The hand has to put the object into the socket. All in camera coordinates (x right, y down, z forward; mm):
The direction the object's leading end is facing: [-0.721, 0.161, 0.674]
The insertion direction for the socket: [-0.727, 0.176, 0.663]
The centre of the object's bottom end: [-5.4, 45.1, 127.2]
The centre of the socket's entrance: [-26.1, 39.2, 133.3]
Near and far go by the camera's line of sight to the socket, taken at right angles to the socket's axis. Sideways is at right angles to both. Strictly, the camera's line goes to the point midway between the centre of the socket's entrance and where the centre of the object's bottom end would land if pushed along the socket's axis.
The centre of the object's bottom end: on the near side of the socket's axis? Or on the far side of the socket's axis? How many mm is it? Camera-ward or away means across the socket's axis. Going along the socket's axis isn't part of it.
Far side, 11.6 mm

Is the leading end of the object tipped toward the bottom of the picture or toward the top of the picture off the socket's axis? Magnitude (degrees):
Up, 1°

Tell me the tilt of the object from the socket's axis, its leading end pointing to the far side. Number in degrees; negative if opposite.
0

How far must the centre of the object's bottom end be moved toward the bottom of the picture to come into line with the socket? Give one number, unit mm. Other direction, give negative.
-6.3
